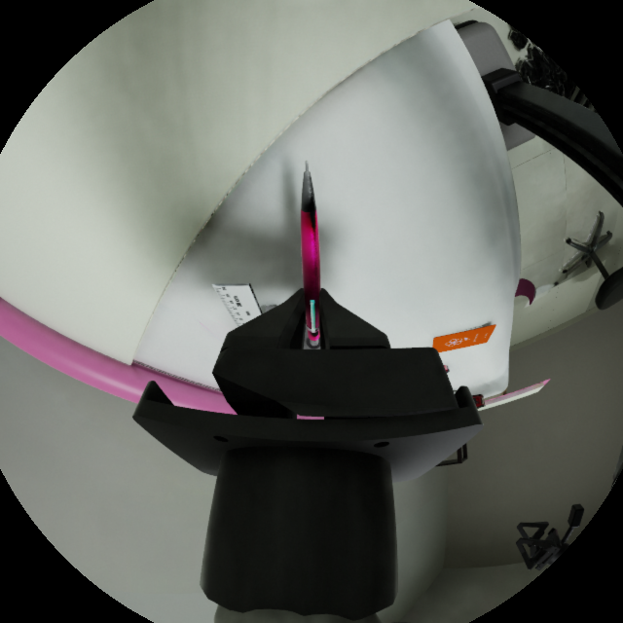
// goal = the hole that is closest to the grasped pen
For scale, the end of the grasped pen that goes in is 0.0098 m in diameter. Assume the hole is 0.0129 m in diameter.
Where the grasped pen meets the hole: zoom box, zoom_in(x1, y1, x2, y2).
zoom_in(270, 300, 370, 400)
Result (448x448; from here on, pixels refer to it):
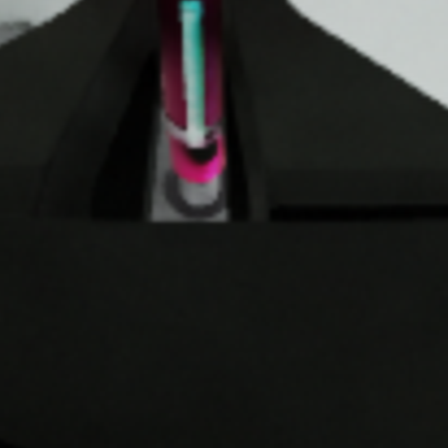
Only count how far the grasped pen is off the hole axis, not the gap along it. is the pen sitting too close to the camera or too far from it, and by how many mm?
too close to the camera, 1.4 mm
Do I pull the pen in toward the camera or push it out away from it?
Push it out away from the camera, 1.4 mm.
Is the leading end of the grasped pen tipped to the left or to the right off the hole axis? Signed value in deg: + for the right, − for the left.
+9
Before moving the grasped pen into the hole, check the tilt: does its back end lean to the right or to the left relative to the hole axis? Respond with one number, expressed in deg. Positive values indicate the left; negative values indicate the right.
+9
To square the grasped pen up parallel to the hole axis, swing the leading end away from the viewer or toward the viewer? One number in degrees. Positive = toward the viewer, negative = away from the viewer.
+4
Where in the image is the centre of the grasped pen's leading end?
(199, 190)
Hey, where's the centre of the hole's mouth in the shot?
(197, 187)
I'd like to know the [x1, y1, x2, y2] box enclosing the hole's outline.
[162, 157, 231, 219]
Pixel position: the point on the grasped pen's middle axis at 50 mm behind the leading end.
(193, 44)
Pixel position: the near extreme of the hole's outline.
(186, 217)
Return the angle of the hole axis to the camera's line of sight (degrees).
27°
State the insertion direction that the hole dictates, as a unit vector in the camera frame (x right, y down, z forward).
[-0.14, 0.53, 0.84]
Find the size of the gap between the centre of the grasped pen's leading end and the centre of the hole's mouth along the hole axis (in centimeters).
0.22 cm
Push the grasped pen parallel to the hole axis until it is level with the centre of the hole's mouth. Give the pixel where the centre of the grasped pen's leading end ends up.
(197, 195)
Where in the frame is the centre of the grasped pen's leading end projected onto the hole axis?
(199, 182)
